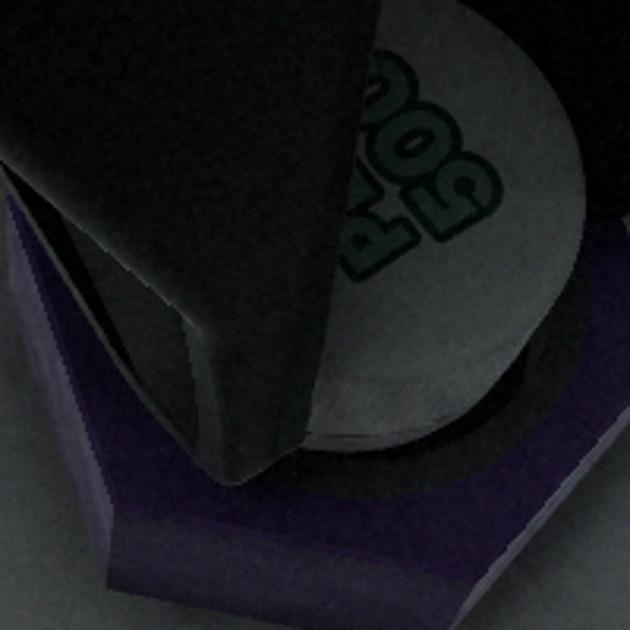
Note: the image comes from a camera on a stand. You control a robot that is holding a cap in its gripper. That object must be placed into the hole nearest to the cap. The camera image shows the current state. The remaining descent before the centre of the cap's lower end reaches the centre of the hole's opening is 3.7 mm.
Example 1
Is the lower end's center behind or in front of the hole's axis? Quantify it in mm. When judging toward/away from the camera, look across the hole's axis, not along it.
In front, 1.4 mm
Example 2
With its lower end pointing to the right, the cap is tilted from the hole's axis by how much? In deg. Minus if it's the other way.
-4.6
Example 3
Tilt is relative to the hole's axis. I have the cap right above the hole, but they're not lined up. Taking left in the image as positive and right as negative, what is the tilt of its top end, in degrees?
-4.6°
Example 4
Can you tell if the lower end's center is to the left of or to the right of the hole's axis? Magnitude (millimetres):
Left, 1.6 mm
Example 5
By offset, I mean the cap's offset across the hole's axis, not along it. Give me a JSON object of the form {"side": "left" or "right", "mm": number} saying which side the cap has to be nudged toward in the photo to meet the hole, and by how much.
{"side": "right", "mm": 1.6}
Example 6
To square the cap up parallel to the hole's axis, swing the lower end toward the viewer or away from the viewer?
Toward
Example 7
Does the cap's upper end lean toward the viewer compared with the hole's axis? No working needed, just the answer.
Yes
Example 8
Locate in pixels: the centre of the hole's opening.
[349, 266]
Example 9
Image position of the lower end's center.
[330, 253]
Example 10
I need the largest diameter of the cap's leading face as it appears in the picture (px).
419 px
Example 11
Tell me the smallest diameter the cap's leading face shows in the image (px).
374 px
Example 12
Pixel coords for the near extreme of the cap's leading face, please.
[274, 441]
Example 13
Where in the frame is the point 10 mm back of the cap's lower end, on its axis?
[359, 194]
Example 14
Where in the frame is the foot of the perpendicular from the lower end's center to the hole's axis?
[357, 243]
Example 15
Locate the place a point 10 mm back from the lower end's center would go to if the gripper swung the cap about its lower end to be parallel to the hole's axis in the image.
[350, 183]
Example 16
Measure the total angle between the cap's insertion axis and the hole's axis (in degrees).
5.8°
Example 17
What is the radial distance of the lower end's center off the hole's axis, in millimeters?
2.2 mm
